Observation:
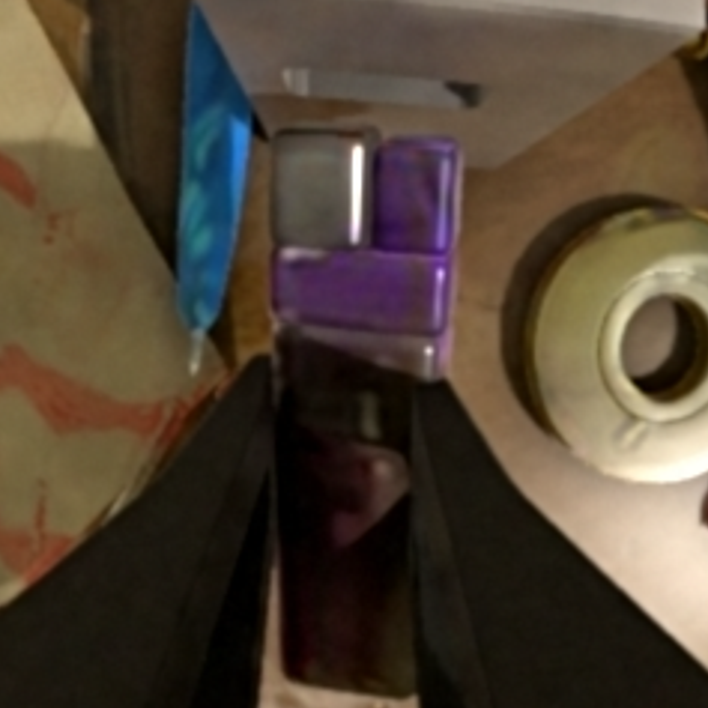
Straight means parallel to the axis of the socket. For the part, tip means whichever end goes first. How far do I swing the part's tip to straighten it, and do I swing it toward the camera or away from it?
15°, away from the camera

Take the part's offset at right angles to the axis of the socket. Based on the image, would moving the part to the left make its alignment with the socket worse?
Yes

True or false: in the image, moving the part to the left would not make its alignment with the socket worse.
False

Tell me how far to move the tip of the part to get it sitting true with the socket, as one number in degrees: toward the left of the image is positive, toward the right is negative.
-3°

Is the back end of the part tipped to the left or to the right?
right

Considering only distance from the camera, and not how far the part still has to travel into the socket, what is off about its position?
It is too close to the camera

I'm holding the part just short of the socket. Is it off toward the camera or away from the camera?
It's off toward the camera.

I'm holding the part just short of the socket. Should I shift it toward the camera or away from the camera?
I should shift it away from the camera.
